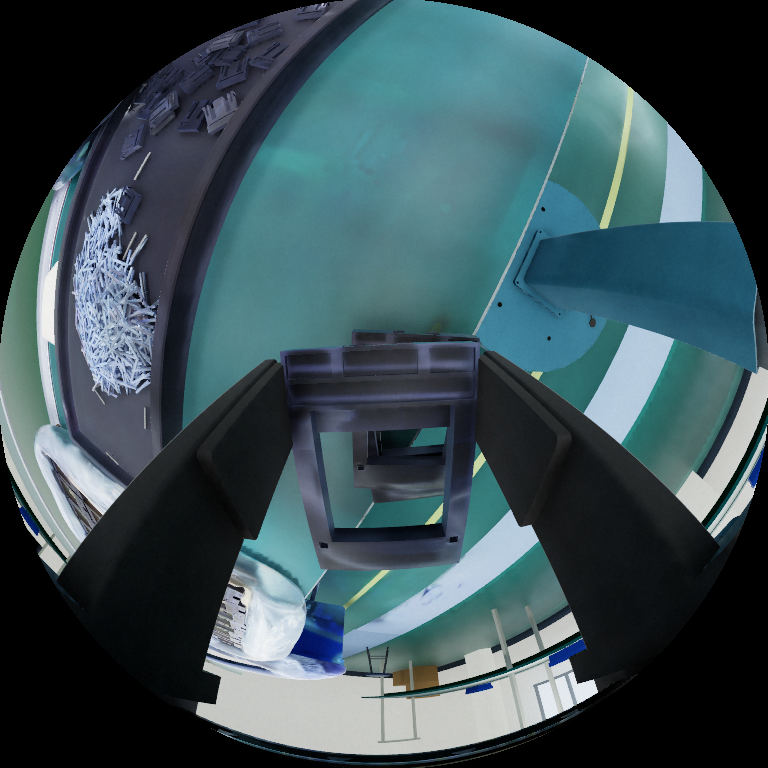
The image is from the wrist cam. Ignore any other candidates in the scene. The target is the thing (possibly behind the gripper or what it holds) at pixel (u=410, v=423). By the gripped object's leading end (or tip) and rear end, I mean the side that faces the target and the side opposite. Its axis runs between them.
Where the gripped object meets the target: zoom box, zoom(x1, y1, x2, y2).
zoom(220, 210, 600, 590)
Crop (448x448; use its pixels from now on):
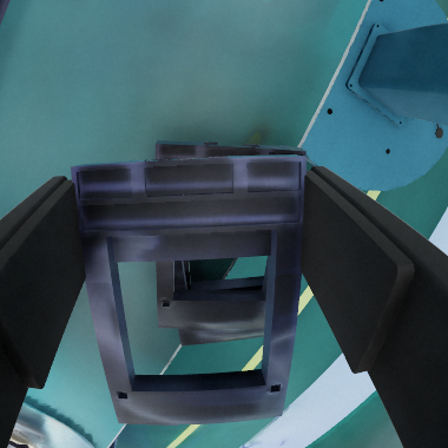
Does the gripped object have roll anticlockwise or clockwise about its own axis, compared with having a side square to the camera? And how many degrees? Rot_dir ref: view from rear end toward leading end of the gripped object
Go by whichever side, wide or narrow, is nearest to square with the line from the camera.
0 deg
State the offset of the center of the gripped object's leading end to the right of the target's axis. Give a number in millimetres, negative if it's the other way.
-11
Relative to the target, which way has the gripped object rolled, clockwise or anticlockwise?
anticlockwise
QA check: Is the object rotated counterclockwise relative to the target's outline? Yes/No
Yes
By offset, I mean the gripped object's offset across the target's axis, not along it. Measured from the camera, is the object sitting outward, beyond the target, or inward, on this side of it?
Inward
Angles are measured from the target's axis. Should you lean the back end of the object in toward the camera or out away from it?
away
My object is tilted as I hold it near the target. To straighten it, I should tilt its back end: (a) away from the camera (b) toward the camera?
a
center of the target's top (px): (224, 252)
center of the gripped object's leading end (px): (195, 309)
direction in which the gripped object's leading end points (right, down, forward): [-0.02, -0.20, 0.98]
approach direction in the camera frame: [-0.01, -0.36, 0.93]
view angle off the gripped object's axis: 30 deg
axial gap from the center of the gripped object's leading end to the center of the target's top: 37 mm
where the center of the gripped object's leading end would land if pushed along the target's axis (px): (193, 244)
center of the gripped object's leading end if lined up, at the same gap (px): (238, 317)
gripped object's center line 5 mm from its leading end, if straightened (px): (195, 321)
